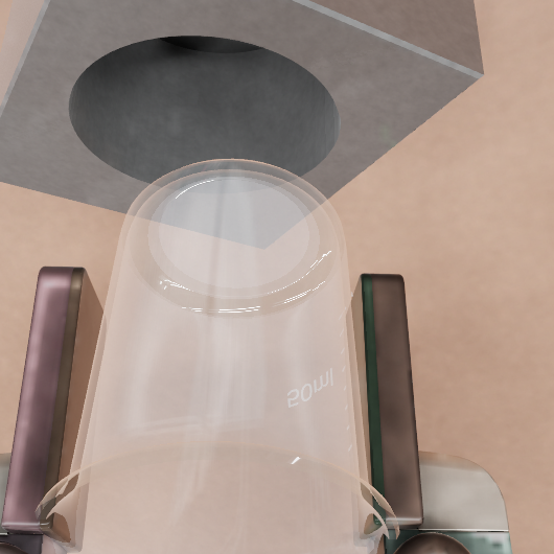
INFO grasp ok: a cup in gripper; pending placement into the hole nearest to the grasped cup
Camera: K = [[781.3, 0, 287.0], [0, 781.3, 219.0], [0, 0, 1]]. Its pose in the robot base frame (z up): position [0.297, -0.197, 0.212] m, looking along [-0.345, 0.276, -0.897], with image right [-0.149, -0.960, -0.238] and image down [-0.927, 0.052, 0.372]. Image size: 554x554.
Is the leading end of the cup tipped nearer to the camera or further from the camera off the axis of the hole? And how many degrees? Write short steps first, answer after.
If it were straight, the cup would be seen about 63° from end-on
It's seen about 44° from end-on
Its rear end leans 63 - 44 = 19° nearer to the camera, so its leading end points further from the camera
So: Further, 19°

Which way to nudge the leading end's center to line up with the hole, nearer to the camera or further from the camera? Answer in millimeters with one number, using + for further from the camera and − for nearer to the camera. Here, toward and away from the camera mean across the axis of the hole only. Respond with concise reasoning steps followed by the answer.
Leading end at (234, 235), hole at (206, 126)
Gap along the axis ≈ 11.4 mm
Pushed straight in, it lands at (236, 186)
Its miss has a component of 57.3 px further from the camera
Scale that way ≈ 2.8 px/mm
Offset = 57.3 / 2.8 = 20.5 mm
So: -20.5

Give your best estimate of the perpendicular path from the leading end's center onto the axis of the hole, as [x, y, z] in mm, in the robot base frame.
[16.3, -1.5, 13.9]

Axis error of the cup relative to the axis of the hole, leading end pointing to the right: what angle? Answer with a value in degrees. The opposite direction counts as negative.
1

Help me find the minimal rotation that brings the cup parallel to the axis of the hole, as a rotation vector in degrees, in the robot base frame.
[-4, -18, -5]

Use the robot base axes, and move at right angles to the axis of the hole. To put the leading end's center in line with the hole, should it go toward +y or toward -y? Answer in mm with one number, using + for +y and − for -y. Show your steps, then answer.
Move to the right ≈ -6.5 mm, along [-0.23, -0.93, -0.29]
Move further from the camera ≈ -20.5 mm, along [-0.72, 0.37, -0.59]
y: -6.5 × -0.93 + -20.5 × 0.37 = -1.5 mm
So: -1.5
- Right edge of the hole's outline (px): (339, 135)
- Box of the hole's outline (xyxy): [68, 35, 340, 193]
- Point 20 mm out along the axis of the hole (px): (199, 224)
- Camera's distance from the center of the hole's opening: 14.3 cm
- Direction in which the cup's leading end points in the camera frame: [-0.01, -0.68, 0.73]
